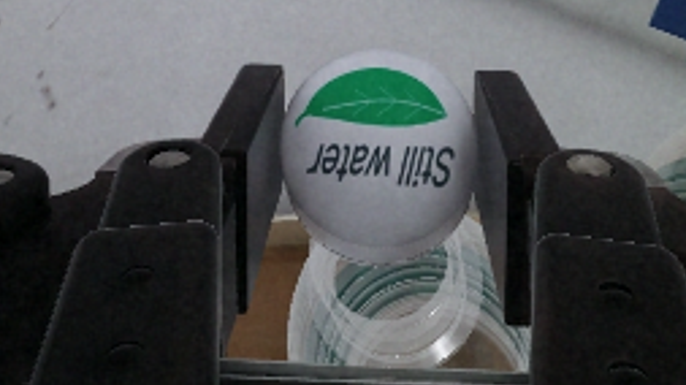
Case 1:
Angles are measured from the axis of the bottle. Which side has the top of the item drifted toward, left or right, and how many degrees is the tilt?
Right, 3°

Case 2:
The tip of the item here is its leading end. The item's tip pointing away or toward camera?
away

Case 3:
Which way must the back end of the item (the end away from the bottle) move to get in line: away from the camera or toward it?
Away from the camera

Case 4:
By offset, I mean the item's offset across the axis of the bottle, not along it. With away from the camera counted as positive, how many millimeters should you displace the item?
-12 mm

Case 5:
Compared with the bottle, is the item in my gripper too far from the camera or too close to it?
It's too far from the camera.

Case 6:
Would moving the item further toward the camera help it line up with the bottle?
Yes
